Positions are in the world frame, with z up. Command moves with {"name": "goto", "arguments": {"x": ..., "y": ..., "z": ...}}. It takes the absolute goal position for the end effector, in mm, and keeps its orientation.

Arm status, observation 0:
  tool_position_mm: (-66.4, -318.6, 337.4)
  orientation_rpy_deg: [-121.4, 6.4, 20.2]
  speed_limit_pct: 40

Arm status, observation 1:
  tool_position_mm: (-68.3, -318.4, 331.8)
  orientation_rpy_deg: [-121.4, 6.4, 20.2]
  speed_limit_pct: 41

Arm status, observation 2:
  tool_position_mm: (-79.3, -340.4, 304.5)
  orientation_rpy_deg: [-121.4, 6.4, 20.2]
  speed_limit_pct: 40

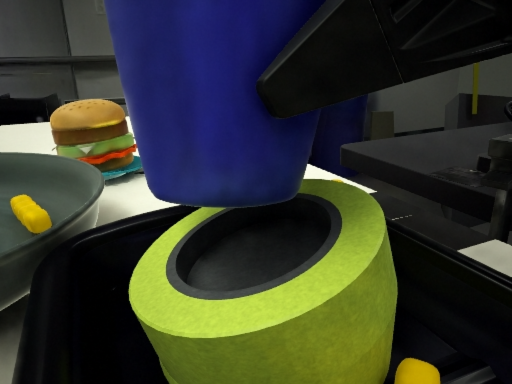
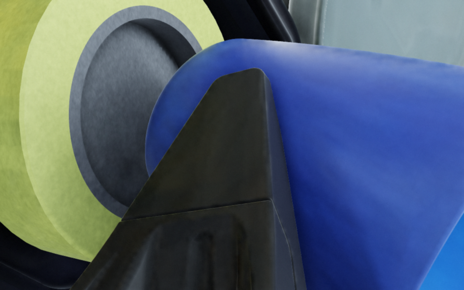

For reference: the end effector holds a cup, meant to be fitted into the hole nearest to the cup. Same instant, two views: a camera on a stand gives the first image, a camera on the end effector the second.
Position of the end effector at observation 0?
(-66.4, -318.6, 337.4)
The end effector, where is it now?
(-79.3, -340.4, 304.5)
